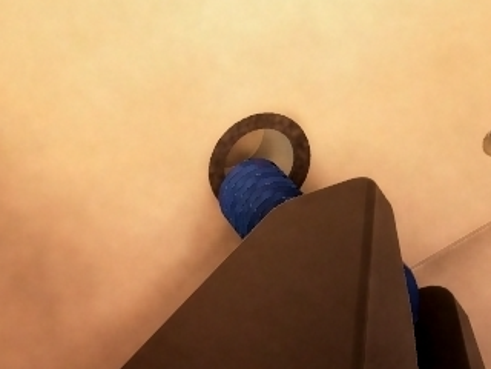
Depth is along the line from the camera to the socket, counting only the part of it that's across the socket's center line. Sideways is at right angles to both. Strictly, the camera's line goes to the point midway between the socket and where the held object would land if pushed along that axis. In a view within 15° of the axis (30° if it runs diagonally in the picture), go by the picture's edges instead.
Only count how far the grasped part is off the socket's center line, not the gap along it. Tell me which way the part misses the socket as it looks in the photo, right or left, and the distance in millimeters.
Left, 2.8 millimeters
